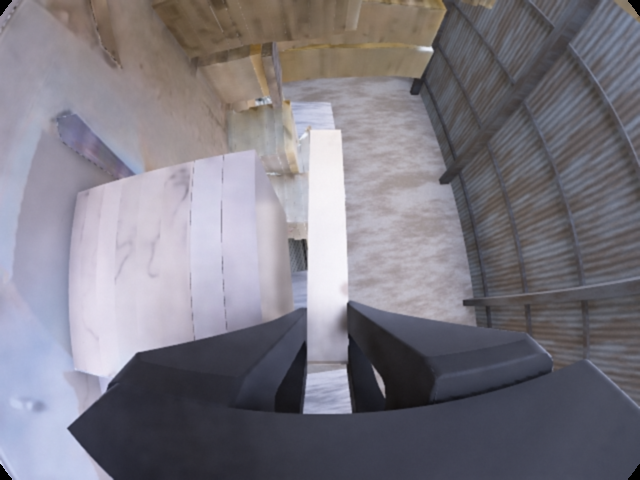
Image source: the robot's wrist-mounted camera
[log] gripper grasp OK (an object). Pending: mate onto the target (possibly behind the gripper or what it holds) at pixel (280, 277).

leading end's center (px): (313, 265)
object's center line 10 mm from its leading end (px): (331, 265)
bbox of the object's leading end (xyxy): [307, 127, 316, 375]
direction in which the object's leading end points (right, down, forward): [-1.00, 0.01, 0.01]
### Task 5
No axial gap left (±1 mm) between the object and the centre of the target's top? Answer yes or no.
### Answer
no
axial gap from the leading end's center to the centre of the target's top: 19.0 mm
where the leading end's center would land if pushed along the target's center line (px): (279, 268)
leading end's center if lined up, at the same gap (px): (314, 274)
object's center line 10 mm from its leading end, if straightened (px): (331, 263)
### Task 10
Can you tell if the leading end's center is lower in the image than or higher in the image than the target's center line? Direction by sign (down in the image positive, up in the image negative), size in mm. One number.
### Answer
-5.1
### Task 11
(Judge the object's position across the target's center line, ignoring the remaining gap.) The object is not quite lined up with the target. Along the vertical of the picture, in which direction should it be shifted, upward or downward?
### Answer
Downward
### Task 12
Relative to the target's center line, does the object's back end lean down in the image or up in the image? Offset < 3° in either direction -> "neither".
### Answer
down
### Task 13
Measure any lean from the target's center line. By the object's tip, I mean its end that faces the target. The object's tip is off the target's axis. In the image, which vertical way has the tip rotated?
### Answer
Up
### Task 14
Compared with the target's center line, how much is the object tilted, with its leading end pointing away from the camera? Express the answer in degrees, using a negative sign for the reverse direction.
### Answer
0
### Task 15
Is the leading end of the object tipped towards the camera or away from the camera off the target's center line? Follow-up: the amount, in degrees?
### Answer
0°
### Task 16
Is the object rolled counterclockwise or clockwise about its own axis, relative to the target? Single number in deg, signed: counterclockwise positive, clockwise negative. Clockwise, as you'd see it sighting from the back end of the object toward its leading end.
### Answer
-8
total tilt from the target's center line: 6°
